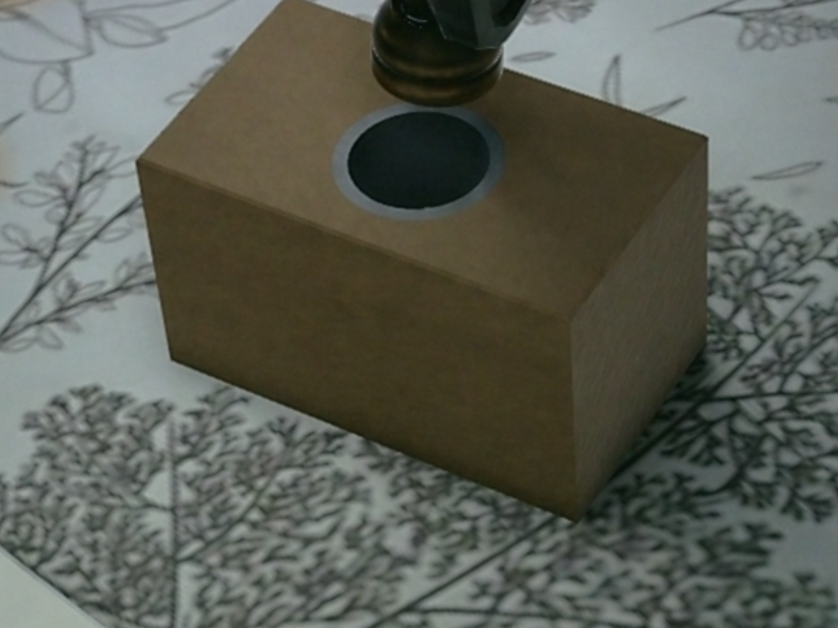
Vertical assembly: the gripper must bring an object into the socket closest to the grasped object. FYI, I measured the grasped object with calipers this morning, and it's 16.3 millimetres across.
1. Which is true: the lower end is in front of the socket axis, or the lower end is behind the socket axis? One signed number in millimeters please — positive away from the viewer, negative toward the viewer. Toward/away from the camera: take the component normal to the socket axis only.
7

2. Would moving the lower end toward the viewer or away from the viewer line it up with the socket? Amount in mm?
7 mm toward

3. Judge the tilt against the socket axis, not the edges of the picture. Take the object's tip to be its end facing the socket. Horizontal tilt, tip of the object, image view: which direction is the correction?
Right
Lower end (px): (436, 64)
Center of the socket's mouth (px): (418, 159)
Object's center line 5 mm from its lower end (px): (437, 33)
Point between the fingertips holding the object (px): (403, 17)
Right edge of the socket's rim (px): (490, 153)
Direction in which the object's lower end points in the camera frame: [-0.02, 0.68, 0.74]
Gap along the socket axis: 9 mm
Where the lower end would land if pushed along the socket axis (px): (440, 116)
